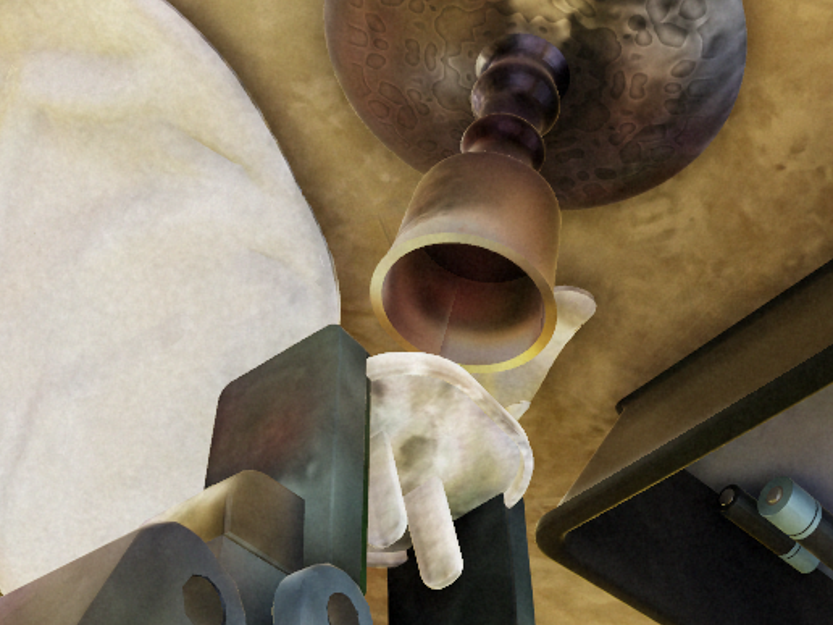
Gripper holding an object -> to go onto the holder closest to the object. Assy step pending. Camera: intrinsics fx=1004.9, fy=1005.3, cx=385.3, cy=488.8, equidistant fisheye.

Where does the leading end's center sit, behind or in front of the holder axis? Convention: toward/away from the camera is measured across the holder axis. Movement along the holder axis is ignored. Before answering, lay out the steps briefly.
Leading end at [393, 460], holder at [462, 307]
Gap along the axis ≈ 28.5 mm
Pushed straight on, it lands at [433, 323]
Its miss has a component of 23.1 px away from the viewer
Scale that way ≈ 4.52 px/mm
Offset = 23.1 / 4.52 = 5.1 mm
Answer: Behind
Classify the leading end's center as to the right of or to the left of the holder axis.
Left
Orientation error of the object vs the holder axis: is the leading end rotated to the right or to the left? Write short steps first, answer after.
Leading end at [393, 460]
10 mm back along its center line: [405, 512]
If it were straight, that would be at [376, 516]
The difference has a component of 26.5 px to the right
At about 7.39 px/mm, that's 26.5 / 7.39 = 3.6 mm
Its rear end leans asin(3.6 / 10) = 21° that way, so its leading end points to the left
Answer: Left
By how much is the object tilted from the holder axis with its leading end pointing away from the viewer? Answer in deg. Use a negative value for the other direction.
11
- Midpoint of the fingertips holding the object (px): [380, 441]
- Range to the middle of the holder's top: 15.7 cm
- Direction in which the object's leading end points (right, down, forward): [-0.16, -0.72, 0.67]
